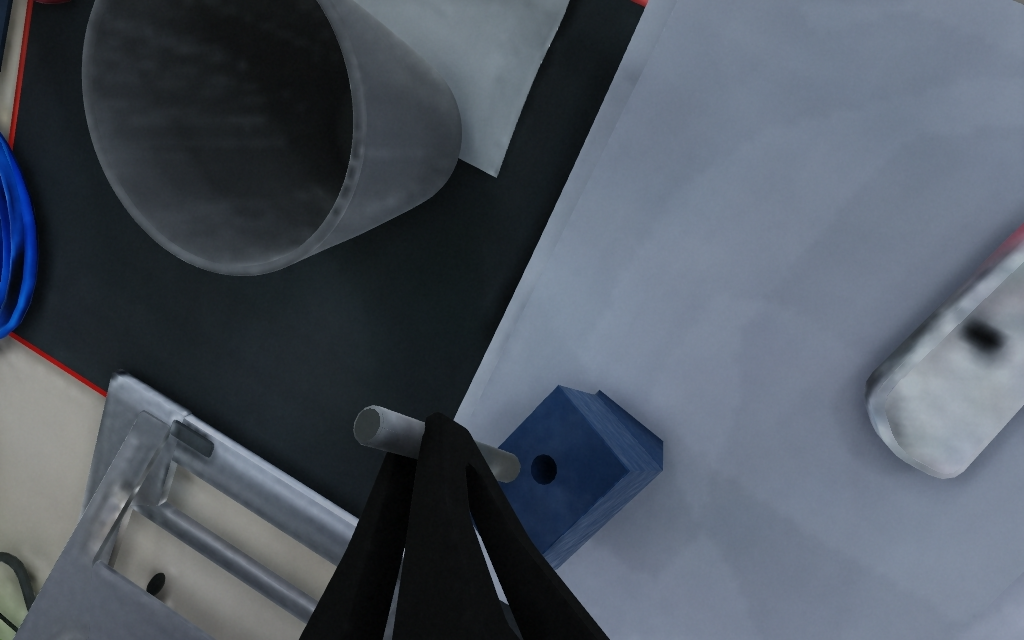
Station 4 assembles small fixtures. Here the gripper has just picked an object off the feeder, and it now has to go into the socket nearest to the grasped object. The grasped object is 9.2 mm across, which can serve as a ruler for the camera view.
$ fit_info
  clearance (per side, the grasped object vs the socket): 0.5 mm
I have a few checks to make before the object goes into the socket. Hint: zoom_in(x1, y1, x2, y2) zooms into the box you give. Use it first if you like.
zoom_in(450, 380, 580, 510)
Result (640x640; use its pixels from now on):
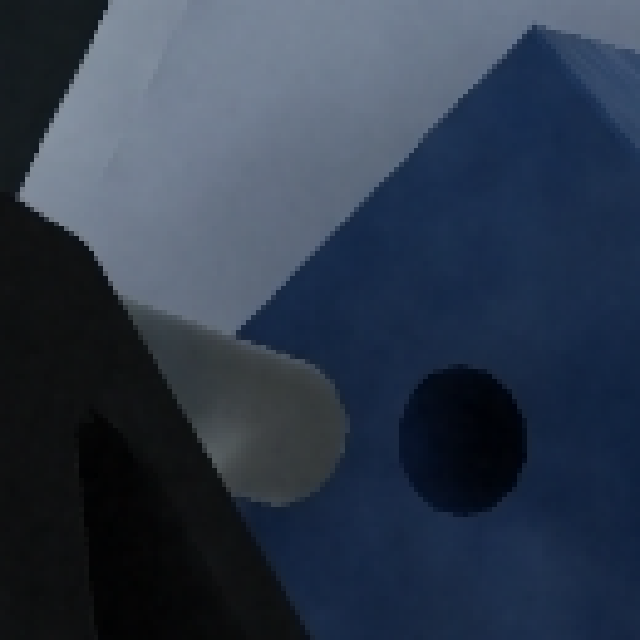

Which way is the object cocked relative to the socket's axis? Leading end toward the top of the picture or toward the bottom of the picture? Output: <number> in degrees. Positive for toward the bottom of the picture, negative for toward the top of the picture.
8.2

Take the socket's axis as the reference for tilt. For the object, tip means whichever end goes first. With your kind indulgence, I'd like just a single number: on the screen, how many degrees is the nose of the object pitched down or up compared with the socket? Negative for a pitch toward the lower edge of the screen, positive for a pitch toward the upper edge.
-8.2°

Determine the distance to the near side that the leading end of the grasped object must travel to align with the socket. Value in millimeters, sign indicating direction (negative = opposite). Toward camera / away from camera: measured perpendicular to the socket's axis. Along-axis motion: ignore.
1.4

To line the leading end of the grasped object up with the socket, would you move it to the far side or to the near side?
near side

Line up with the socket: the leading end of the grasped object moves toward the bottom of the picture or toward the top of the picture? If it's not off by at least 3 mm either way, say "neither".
neither

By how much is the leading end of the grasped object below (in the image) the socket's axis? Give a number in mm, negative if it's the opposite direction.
-0.5

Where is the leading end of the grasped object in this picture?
[288, 433]

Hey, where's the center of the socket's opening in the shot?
[461, 440]

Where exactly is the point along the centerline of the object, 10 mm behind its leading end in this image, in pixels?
[209, 409]

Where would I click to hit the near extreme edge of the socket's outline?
[527, 440]

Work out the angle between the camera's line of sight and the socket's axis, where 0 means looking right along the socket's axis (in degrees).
27.7

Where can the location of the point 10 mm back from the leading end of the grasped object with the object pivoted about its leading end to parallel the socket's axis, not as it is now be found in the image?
[203, 433]

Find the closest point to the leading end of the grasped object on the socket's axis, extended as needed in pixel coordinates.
[307, 441]

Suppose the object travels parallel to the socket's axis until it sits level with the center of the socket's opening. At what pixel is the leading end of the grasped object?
[443, 433]

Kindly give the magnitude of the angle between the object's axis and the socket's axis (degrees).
8.5
